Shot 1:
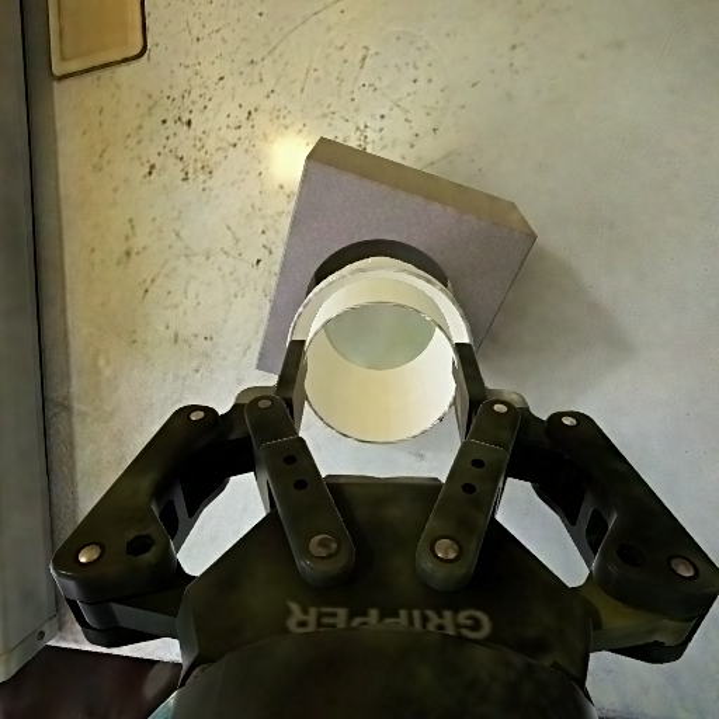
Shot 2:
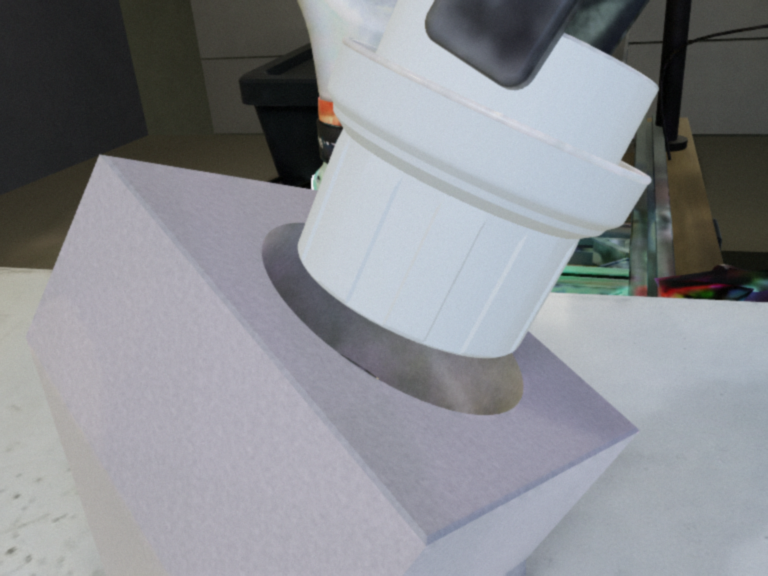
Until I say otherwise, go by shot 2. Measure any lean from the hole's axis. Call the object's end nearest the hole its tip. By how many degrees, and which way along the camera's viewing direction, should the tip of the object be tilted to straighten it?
2.7° away from the camera
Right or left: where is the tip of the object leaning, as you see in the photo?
right
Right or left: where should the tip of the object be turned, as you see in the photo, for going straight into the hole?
left
